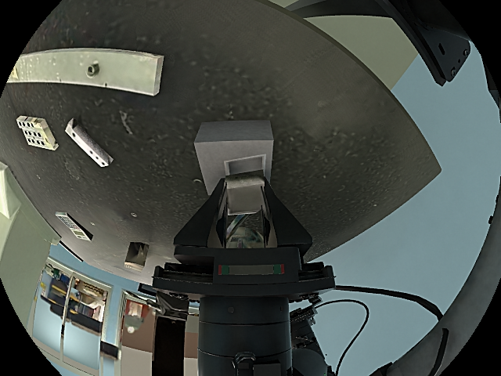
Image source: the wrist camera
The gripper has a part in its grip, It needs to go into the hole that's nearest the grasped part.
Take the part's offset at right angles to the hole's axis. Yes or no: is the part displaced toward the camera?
Yes
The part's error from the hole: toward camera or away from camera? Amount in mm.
Toward camera, 2.2 mm.
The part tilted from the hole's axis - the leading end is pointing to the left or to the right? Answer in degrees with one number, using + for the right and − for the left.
0
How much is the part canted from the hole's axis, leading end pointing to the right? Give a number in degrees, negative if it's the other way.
0
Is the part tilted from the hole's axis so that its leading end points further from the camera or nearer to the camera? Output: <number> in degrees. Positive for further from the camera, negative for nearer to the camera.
0
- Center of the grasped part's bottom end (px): (244,185)
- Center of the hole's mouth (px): (245,172)
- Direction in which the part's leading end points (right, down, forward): [-0.01, -0.76, 0.65]
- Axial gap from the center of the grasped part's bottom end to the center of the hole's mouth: 0.0188 m
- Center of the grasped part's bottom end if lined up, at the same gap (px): (245,186)
